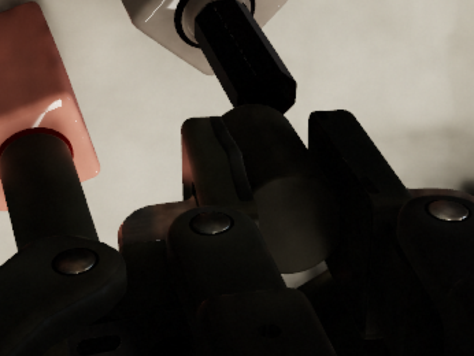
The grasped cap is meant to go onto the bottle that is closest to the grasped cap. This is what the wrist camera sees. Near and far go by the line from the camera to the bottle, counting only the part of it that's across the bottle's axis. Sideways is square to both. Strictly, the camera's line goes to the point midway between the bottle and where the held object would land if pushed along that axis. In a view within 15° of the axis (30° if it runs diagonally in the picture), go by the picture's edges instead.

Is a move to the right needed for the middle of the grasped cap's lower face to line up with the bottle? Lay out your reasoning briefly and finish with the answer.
Leading end at (250, 147), bottle at (266, 98)
Gap along the axis ≈ 11.7 mm
Pushed straight on, it lands at (230, 110)
Its miss has a component of 37.7 px to the left
Scale that way ≈ 5.26 px/mm
Offset = 37.7 / 5.26 = 7.2 mm
Answer: yes
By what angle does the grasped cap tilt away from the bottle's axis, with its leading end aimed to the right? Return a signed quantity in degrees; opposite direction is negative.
0
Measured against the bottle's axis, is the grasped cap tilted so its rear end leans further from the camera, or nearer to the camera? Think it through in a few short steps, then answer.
If it were straight, the grasped cap would be seen about 44° from end-on
It's seen about 22° from end-on
Its rear end leans 44 - 22 = 22° nearer to the camera, so its leading end points further from the camera
Answer: nearer
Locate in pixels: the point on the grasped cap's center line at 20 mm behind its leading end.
(271, 188)
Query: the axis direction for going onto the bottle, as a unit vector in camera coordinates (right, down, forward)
[-0.24, -0.61, 0.75]
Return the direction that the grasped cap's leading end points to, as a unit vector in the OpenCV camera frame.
[-0.06, -0.35, 0.94]
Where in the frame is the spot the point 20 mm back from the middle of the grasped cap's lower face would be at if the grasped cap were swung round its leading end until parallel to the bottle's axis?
(290, 219)
